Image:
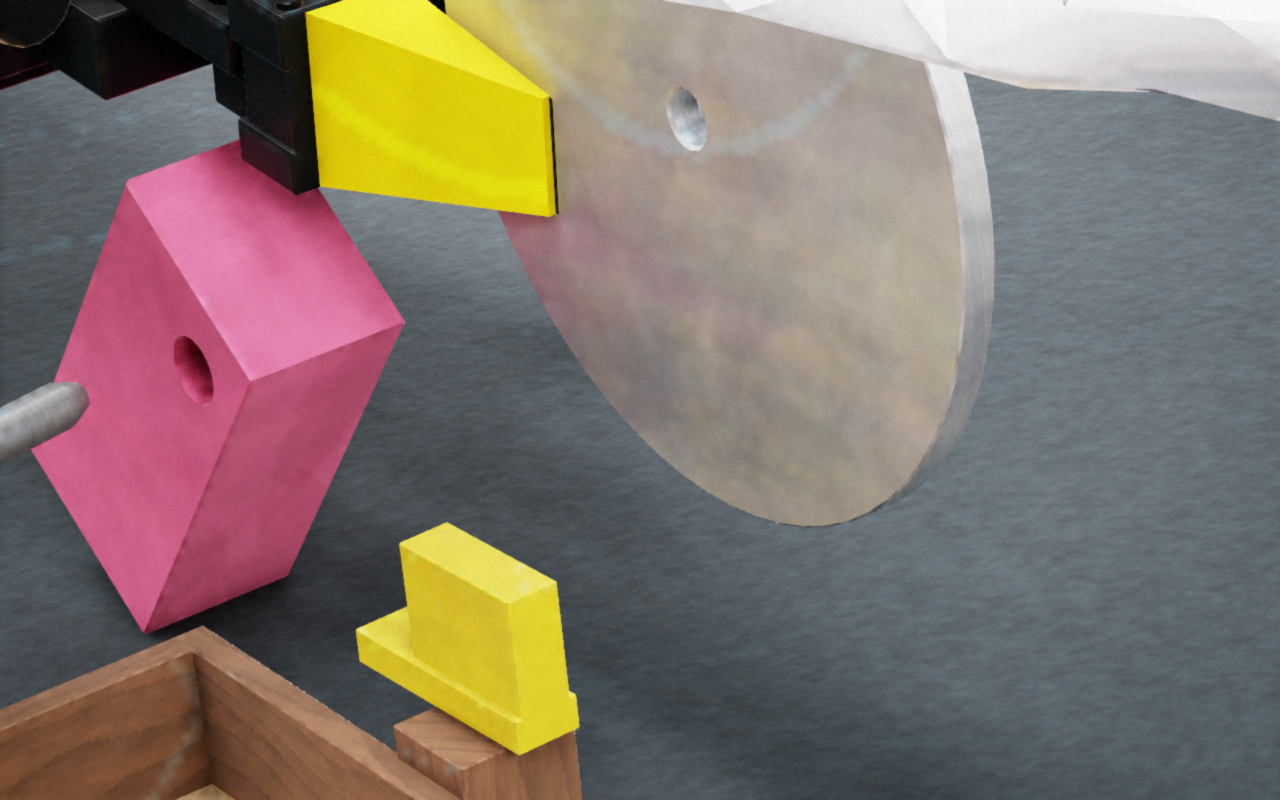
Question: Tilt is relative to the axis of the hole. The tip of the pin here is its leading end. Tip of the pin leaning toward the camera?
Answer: No
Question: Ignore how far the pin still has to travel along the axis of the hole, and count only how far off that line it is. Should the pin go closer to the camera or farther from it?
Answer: Farther
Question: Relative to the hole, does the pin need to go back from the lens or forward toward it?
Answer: Back from the lens, 0.8 mm.
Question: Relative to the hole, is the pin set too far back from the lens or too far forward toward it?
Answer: Too far forward toward the lens, 0.8 mm.
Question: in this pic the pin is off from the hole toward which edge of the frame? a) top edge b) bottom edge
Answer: a
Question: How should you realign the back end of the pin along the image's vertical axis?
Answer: Tilt it up
